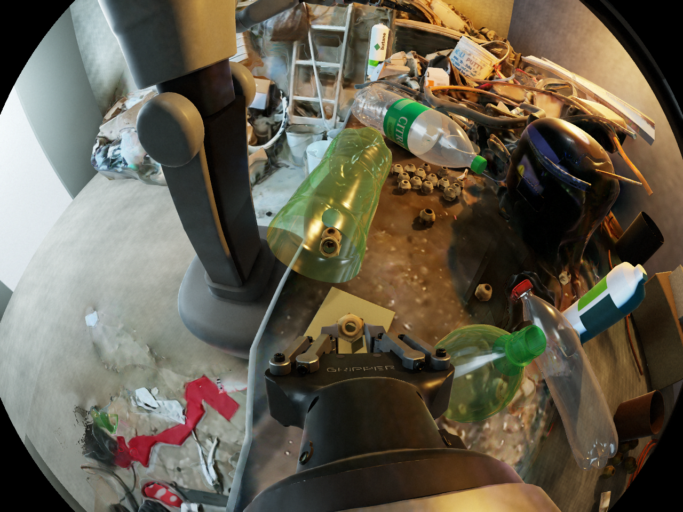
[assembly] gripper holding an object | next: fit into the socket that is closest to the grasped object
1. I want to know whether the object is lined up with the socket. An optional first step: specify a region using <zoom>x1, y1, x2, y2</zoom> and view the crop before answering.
<zoom>300, 290, 400, 390</zoom>
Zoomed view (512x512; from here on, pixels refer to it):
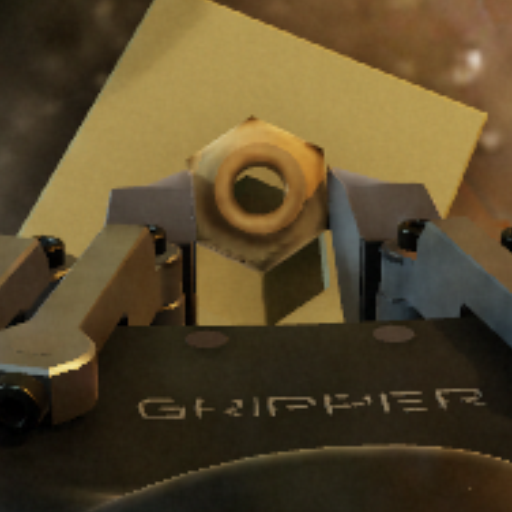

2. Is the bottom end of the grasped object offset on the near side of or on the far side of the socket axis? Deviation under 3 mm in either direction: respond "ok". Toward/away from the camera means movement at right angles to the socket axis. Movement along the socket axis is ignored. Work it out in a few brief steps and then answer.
Lower end at (255, 199), socket at (253, 252)
Gap along the axis ≈ 23.6 mm
Pushed straight in, it lands at (252, 241)
Its miss has a component of 11.4 px to the far side
Scale that way ≈ 4.74 px/mm
Offset = 11.4 / 4.74 = 2.4 mm
Answer: ok

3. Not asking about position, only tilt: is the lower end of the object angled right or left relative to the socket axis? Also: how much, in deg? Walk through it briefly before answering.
Lower end at (255, 199)
10 mm back along its center line: (258, 193)
If it were straight, that would be at (257, 179)
The difference has a component of 1.8 px right
At about 5.72 px/mm, that's 1.8 / 5.72 = 0.3 mm
Its back end leans asin(0.3 / 10) = 2° that way, so its lower end points left
Answer: left, 2°

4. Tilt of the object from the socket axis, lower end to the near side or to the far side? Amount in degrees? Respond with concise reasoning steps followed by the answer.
If it were straight, the object would be seen about 21° from end-on
It's seen about 7° from end-on
Its back end leans 21 - 7 = 14° to the near side, so its lower end points to the far side
Answer: far side, 14°

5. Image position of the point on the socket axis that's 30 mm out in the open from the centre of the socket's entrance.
(258, 199)

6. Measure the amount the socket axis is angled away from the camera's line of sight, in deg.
18°

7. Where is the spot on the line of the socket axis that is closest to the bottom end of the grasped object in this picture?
(257, 212)
